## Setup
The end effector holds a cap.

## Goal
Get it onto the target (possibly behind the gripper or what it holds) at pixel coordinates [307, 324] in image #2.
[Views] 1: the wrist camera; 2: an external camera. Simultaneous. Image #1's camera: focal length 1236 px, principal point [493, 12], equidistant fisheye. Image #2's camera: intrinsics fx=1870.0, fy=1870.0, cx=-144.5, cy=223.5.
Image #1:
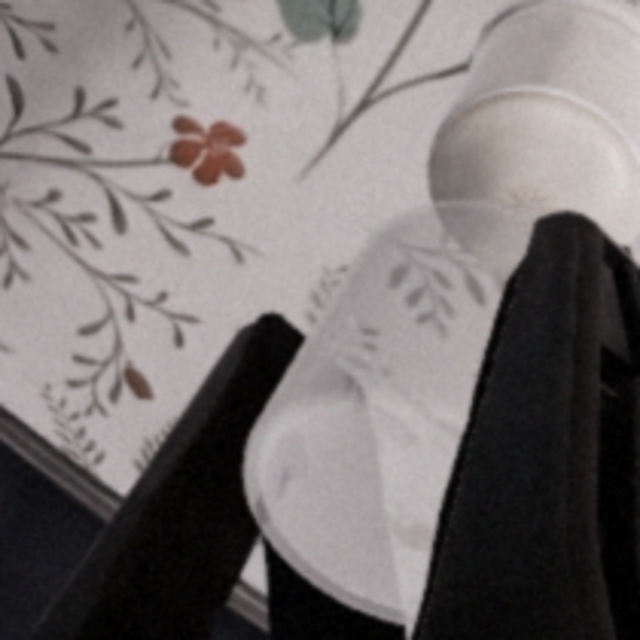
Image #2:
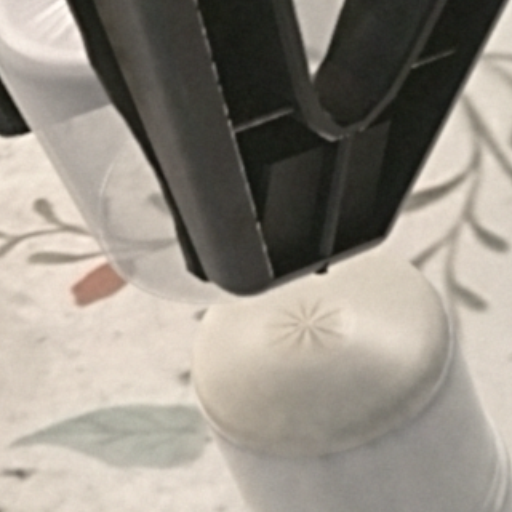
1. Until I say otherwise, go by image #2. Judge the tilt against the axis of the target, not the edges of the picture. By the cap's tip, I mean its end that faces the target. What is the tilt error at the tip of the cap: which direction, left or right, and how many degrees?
Right, 3°
